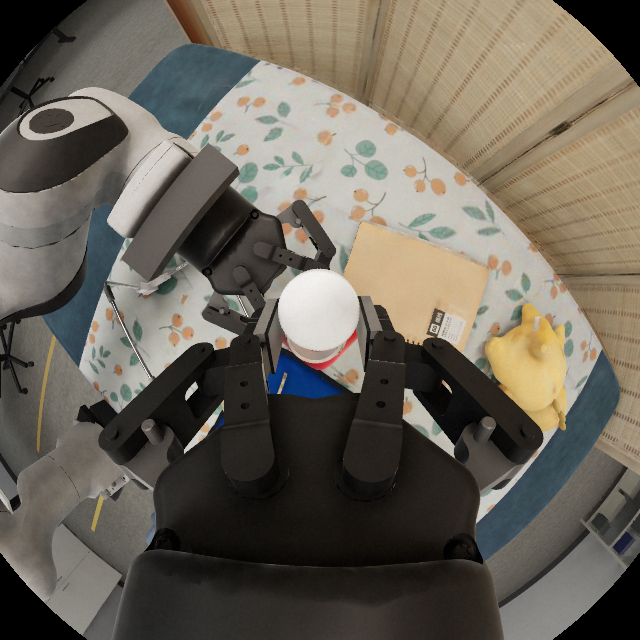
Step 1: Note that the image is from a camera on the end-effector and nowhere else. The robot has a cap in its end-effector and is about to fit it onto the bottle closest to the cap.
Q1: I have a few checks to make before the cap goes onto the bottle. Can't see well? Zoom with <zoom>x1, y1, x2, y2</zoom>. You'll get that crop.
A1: <zoom>240, 220, 410, 390</zoom>
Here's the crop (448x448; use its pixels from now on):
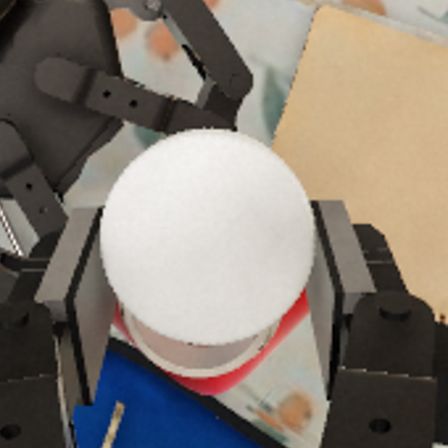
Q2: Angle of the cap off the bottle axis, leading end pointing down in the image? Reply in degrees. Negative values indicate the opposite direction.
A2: -6.2
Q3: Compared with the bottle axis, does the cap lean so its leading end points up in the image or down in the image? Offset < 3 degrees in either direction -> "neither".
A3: up
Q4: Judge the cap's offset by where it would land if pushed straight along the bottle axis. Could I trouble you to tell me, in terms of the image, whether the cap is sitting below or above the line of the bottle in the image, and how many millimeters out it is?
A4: Above, 17.1 mm
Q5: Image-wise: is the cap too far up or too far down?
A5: Too far up
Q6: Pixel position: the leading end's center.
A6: (209, 227)
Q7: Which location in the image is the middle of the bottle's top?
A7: (198, 304)
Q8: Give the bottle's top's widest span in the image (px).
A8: 153
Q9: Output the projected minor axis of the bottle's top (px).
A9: 148
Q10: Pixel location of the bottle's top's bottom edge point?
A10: (198, 379)
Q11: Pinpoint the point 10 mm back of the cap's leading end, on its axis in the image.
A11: (208, 236)
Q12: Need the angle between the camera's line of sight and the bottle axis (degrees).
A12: 10.2
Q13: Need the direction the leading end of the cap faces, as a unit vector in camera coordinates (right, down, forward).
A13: [0.02, -0.22, 0.98]
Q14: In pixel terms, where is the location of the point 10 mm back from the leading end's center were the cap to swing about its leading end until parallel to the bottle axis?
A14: (207, 230)
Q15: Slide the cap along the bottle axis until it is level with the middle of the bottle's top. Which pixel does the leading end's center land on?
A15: (210, 225)
